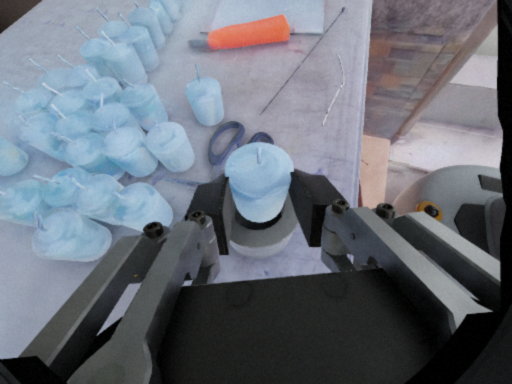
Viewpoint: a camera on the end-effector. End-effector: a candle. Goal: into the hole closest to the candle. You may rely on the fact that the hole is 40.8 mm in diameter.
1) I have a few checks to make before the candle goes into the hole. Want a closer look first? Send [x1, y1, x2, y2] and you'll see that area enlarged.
[200, 140, 330, 270]
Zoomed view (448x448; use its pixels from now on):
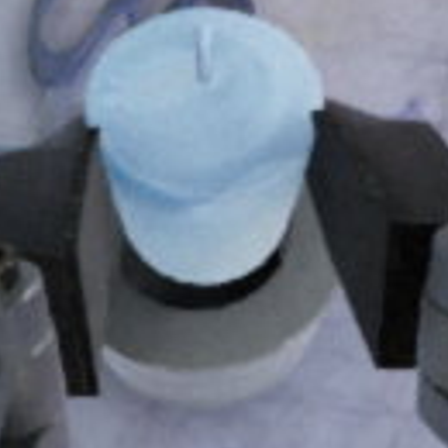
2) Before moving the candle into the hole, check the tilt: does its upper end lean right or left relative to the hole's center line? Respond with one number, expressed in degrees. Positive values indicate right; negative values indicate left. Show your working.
Lower end at [204, 211]
50 mm back along its center line: [203, 55]
If it were straight, that would be at [199, 81]
The difference has a component of 5.1 px right
At about 6.85 px/mm, that's 5.1 / 6.85 = 0.7 mm
Its upper end leans asin(0.7 / 50) = 1° that way, so its lower end points left
So: 1
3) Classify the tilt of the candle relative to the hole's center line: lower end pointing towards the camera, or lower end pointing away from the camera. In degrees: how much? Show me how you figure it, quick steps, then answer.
If it were straight, the candle would be seen about 22° from end-on
It's seen about 27° from end-on
Its upper end leans 27 - 22 = 5° away from the camera, so its lower end points towards the camera
So: 5° towards
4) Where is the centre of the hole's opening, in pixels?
[196, 215]
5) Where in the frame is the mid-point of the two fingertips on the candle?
[199, 114]
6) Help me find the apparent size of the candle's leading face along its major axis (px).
160
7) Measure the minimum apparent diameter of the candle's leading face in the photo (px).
142
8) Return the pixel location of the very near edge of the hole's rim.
[201, 311]
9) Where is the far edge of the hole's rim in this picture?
[191, 130]
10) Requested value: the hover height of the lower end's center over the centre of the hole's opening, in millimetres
3.6
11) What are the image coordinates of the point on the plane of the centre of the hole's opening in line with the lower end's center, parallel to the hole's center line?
[205, 218]
